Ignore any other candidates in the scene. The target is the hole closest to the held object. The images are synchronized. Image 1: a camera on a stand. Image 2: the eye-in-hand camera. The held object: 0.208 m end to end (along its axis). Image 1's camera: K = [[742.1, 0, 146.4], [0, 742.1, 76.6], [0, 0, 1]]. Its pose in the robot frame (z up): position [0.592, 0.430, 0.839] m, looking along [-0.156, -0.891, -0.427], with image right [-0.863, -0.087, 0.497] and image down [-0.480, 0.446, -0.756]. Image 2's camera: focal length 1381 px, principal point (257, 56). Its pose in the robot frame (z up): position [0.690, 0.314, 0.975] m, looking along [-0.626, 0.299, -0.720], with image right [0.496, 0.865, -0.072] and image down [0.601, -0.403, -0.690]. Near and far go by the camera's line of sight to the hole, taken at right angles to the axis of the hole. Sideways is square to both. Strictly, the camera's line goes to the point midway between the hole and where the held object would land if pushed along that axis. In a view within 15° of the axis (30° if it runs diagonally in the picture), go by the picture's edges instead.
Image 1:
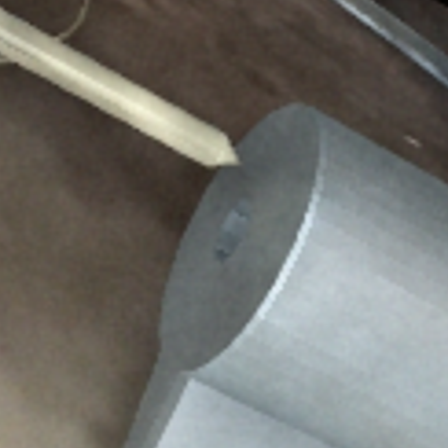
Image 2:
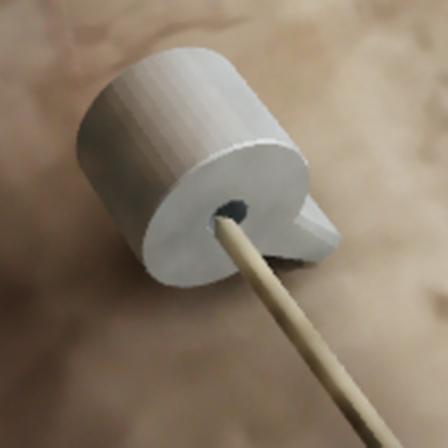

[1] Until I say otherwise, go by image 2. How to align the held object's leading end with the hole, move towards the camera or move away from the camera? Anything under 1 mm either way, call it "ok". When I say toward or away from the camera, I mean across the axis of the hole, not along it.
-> Away

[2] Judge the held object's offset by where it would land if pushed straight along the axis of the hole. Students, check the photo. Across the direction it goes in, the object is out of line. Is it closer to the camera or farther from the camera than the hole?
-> Closer

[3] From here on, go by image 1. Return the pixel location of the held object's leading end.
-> (239, 163)

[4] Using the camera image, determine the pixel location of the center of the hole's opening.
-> (232, 230)

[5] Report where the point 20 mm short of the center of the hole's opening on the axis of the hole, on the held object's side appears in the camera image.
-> (68, 143)

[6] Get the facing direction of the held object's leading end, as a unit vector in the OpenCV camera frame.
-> [0.86, 0.48, 0.17]

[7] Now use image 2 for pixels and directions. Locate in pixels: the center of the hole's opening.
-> (228, 217)

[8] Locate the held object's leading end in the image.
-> (215, 216)

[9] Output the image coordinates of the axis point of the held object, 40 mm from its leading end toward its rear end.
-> (356, 409)

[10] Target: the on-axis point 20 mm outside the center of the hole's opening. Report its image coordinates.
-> (291, 306)

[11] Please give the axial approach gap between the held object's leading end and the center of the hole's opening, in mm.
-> 2.8 mm

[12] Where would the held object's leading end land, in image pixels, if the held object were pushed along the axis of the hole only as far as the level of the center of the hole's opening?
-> (206, 204)

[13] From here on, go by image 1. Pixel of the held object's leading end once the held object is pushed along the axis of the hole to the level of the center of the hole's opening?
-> (261, 175)
